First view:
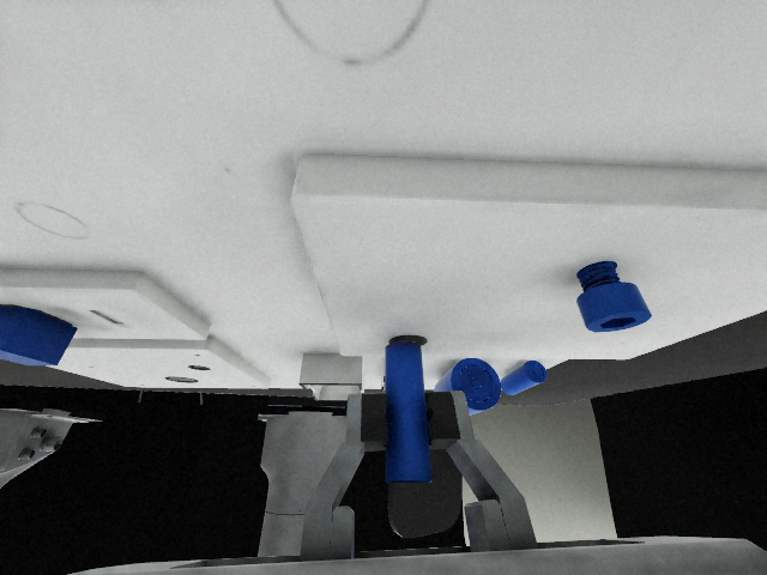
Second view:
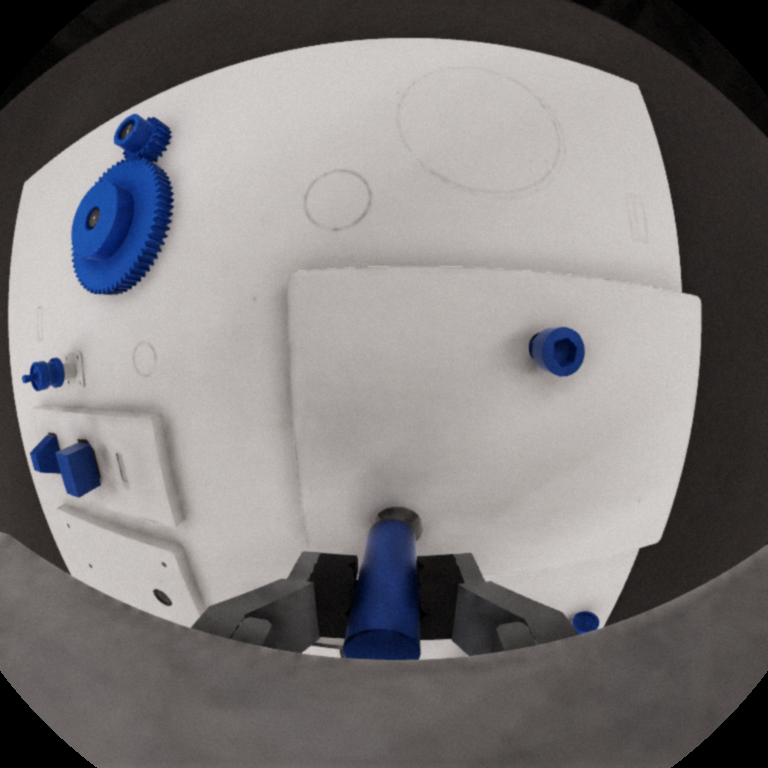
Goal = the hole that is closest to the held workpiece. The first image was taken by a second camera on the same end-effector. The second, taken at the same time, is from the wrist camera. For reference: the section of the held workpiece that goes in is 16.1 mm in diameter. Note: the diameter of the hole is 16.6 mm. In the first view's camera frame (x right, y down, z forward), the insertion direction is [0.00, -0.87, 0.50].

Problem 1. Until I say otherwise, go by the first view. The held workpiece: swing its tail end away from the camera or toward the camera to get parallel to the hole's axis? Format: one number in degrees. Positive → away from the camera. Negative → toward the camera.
5

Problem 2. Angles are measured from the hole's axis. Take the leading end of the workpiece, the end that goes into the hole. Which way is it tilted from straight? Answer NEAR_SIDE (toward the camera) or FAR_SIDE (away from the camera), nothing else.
FAR_SIDE

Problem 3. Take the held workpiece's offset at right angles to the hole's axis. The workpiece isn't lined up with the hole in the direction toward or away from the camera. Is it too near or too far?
Too far

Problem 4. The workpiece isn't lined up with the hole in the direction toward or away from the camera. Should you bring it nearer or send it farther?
Nearer

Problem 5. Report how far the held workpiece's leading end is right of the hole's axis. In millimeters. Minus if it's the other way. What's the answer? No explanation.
-2.3

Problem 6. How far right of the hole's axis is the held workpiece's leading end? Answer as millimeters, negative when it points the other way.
-2.3
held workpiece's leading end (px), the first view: [403, 347]
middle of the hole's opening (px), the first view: [408, 341]
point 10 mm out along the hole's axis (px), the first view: [409, 364]
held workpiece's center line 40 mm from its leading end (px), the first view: [407, 450]
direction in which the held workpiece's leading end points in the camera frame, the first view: [-0.01, -0.82, 0.57]
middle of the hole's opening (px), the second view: [397, 528]
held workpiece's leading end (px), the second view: [391, 538]
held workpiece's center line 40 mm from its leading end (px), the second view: [384, 622]
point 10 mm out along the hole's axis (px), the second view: [396, 546]
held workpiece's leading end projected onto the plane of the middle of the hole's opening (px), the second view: [391, 536]
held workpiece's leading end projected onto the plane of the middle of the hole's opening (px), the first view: [402, 344]

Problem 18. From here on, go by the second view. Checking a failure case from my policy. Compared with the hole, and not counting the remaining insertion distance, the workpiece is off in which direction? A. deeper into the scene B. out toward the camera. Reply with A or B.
A
